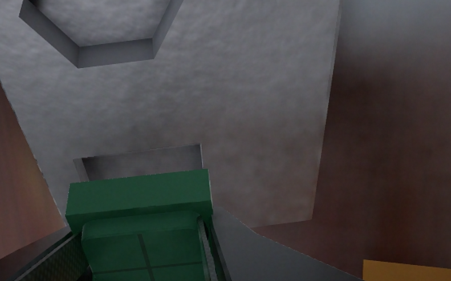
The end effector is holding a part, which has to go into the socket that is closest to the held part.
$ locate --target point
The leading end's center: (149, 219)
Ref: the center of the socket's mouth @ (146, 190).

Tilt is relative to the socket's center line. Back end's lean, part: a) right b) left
b
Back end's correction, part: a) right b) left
a
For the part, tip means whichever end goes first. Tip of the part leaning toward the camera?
No
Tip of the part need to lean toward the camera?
Yes
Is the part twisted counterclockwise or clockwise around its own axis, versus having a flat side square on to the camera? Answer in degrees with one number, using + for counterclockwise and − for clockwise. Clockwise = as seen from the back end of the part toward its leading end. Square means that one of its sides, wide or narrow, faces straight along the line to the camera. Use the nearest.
10
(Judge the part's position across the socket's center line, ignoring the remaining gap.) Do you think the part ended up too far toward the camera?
Yes
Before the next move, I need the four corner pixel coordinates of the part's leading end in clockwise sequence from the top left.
(69, 182), (208, 168), (218, 249), (100, 261)
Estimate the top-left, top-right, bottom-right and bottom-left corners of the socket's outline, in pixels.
(72, 159), (200, 142), (208, 217), (99, 231)
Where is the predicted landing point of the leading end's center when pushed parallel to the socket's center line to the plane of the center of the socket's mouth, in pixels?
(145, 145)
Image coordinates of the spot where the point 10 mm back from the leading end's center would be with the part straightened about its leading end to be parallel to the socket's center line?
(151, 254)
